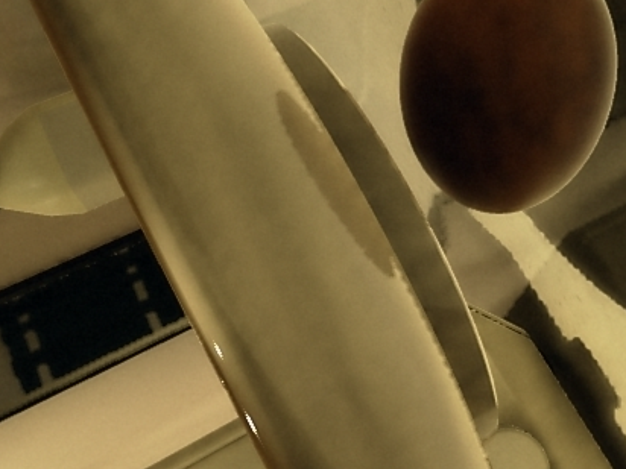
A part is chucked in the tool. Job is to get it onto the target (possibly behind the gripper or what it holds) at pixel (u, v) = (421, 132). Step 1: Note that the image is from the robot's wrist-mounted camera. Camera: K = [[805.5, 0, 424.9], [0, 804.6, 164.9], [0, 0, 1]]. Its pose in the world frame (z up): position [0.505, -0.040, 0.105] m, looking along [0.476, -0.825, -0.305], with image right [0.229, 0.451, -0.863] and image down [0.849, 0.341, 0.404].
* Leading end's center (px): (371, 235)
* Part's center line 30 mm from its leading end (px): (227, 311)
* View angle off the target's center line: 72°
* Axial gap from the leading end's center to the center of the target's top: 16.4 mm
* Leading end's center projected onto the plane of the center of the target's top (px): (444, 200)

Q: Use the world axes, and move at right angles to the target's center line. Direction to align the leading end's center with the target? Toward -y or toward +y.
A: -y

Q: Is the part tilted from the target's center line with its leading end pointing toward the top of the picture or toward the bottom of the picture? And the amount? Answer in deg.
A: Up, 2°

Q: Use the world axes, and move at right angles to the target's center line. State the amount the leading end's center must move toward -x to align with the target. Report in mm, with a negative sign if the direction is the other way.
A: 14.5

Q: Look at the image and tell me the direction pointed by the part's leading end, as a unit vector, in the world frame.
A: [-0.04, 0.00, -1.00]

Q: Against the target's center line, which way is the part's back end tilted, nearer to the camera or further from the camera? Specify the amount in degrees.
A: Further, 1°

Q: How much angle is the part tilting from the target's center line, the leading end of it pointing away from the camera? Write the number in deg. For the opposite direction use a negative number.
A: -1

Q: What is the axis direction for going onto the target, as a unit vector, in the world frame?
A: [0.00, 0.00, -1.00]

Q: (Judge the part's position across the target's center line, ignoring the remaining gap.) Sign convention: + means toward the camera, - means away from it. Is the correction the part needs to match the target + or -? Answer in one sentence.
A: The correction is +.

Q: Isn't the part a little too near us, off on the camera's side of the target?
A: No
